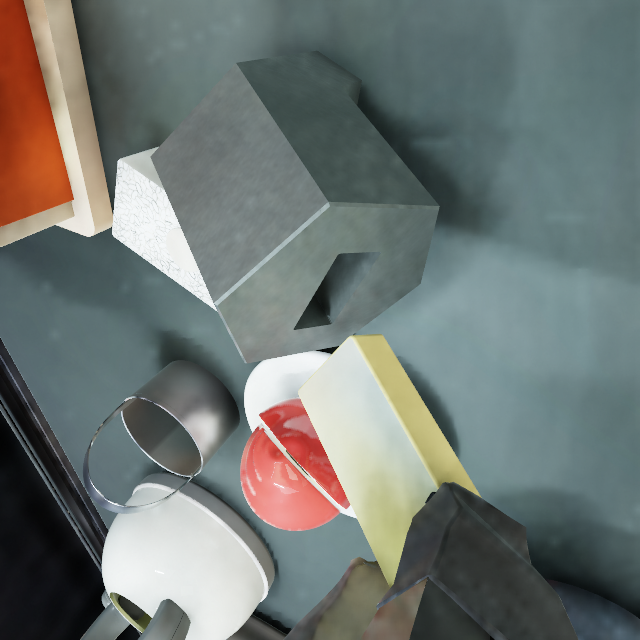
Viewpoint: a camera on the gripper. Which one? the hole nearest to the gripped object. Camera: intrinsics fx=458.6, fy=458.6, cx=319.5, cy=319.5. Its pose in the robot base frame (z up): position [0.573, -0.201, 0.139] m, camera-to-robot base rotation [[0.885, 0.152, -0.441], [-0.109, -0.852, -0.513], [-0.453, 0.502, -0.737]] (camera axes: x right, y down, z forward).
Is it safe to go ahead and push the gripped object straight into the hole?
No. Twist the gripped object 9° counterclockwise, as seen from its rear end. Move the gripped object 8 mm right and 11 mm towards the camera. Then slide it straight in.
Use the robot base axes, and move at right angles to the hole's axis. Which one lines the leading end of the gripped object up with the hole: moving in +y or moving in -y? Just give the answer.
+y
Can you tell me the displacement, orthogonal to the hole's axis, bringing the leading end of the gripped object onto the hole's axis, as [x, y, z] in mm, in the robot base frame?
[7.0, 11.8, 1.5]
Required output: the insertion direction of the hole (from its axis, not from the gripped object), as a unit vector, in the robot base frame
[-0.70, 0.48, -0.53]
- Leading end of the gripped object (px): (337, 362)
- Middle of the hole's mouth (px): (335, 293)
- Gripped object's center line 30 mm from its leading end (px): (397, 473)
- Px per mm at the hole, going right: 4.2
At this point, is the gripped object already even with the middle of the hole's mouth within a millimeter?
No
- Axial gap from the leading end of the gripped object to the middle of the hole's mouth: 11 mm
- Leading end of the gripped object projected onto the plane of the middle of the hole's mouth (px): (317, 326)
